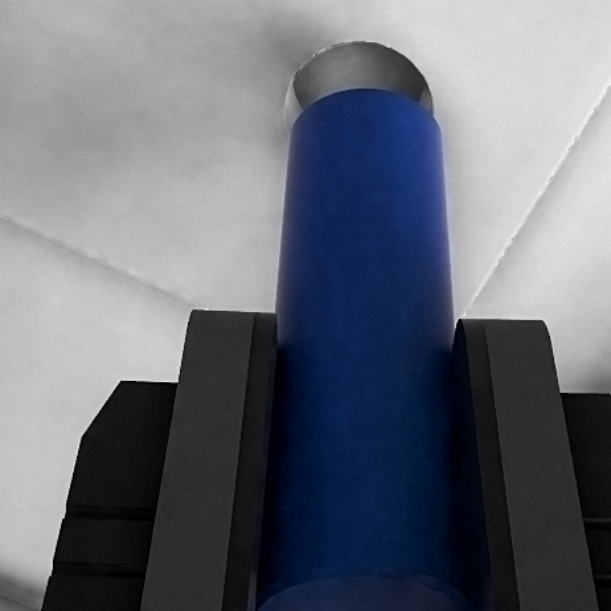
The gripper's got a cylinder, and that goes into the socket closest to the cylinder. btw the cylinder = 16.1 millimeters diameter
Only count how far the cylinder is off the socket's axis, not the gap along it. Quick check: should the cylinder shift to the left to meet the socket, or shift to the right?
It should shift to the left.
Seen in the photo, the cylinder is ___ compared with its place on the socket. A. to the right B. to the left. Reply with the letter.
A
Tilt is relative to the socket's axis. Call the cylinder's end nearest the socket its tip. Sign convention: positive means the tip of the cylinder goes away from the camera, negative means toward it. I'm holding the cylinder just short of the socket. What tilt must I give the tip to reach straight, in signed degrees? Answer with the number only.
23
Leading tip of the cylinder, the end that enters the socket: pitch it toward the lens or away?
Away
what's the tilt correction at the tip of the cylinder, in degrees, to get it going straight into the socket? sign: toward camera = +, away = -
-23°
